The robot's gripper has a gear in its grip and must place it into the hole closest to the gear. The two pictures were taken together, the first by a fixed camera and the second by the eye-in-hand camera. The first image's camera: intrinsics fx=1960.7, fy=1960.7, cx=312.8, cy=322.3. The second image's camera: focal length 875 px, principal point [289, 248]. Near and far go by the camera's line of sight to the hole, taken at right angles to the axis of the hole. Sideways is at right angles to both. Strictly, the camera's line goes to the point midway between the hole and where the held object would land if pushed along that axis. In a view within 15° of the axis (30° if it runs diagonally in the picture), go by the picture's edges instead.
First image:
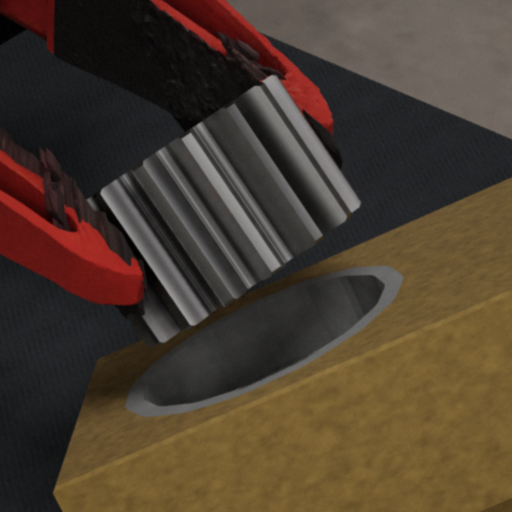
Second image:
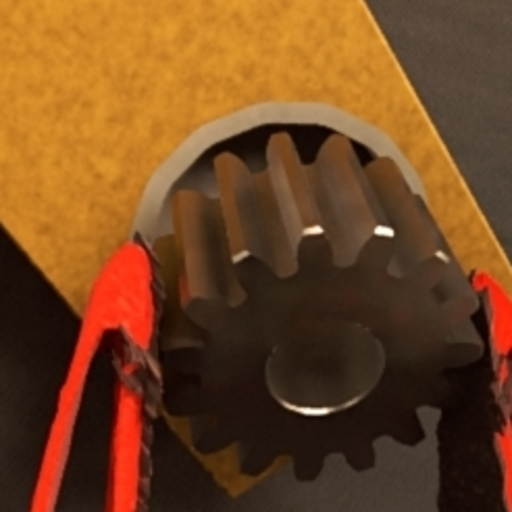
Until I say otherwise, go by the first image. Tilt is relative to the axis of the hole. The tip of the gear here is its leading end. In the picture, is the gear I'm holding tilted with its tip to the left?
No
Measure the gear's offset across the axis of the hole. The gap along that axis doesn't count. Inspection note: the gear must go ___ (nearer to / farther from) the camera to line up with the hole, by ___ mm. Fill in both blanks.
Farther from, 1.9 mm
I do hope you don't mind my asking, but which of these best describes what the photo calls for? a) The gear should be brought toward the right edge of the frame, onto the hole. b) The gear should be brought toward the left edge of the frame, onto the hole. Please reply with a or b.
b
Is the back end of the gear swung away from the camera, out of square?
Yes
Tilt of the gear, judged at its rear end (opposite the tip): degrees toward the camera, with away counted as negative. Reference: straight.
-9°
